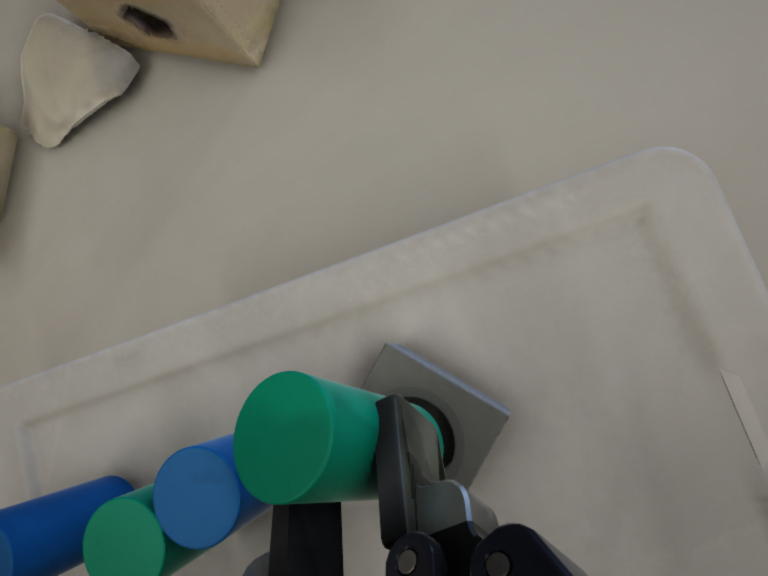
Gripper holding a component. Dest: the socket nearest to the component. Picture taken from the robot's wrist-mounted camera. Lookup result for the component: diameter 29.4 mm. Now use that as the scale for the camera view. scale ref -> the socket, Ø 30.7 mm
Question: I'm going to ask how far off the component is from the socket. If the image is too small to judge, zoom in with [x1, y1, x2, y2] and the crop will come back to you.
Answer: [200, 266, 510, 576]
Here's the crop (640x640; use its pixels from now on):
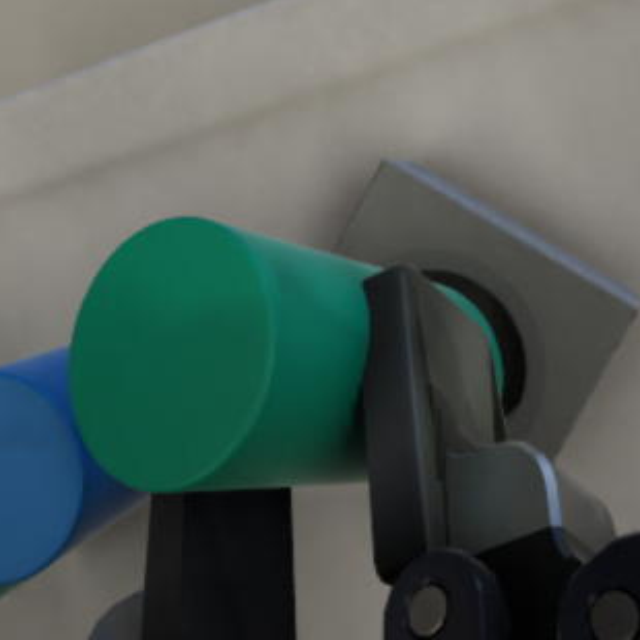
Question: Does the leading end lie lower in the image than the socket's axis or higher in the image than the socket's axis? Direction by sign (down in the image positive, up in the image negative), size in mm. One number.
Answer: 0.4
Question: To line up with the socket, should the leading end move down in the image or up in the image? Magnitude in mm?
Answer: Up, 0.4 mm
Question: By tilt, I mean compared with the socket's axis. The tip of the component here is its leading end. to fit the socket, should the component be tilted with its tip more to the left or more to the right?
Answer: left
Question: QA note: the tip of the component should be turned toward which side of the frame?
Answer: Left
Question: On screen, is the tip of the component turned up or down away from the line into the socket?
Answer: down
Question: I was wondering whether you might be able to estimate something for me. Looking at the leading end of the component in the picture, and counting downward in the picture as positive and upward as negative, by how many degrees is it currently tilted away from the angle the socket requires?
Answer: +11°
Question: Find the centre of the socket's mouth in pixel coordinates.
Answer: (432, 364)
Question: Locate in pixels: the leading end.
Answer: (417, 378)
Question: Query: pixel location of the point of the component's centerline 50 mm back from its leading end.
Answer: (215, 354)
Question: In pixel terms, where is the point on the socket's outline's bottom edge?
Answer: (433, 461)
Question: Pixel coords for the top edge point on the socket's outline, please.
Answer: (432, 269)
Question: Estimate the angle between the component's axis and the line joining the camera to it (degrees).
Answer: 28°
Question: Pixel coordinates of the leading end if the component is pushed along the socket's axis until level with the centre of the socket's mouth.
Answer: (431, 366)
